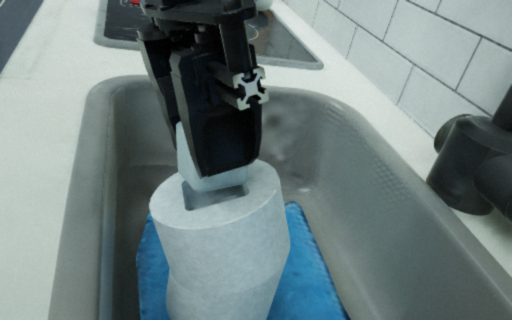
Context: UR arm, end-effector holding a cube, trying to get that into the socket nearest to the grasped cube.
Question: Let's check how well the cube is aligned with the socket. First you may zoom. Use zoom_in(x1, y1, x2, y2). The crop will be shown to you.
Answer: zoom_in(150, 130, 280, 260)
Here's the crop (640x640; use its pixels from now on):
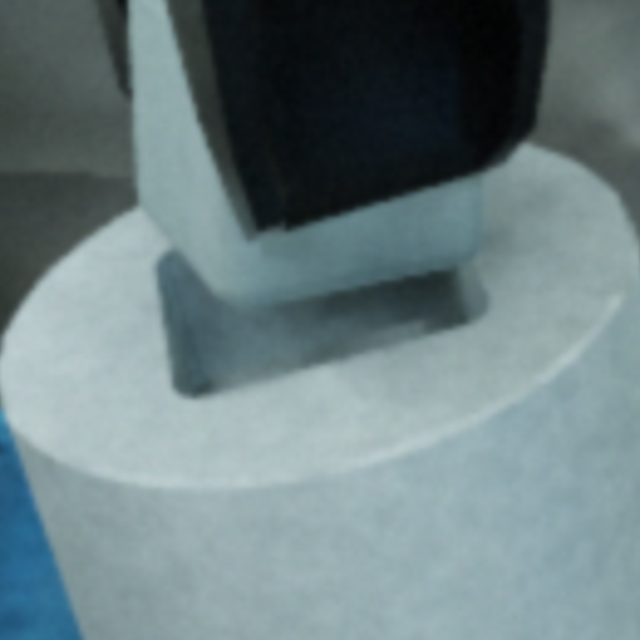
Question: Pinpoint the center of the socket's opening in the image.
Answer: [315, 283]
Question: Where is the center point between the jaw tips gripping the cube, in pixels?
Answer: [325, 139]
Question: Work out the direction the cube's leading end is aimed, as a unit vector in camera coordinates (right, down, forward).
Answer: [-0.03, 0.92, 0.38]
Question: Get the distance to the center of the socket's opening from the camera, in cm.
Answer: 18.5 cm
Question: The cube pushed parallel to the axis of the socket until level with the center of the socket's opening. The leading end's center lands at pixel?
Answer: [314, 263]
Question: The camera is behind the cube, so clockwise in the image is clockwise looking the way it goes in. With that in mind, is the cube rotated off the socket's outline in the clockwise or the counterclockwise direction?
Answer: It's rotated off in the counterclockwise direction.
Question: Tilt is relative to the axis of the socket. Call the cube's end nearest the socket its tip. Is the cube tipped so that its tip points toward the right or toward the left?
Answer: Its tip points toward the left.
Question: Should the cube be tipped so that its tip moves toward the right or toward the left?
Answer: Its tip should move toward the right.
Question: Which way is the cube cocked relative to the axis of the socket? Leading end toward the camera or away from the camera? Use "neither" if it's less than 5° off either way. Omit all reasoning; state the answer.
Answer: neither
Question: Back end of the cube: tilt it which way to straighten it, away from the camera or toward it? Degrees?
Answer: Toward the camera, 2.4°
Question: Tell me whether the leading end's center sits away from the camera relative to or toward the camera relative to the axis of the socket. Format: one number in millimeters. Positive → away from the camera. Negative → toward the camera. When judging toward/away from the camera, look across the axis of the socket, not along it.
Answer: 4
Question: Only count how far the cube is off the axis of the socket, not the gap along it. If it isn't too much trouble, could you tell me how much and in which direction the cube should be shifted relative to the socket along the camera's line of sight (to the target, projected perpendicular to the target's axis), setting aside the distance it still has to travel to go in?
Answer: 4 mm toward the camera
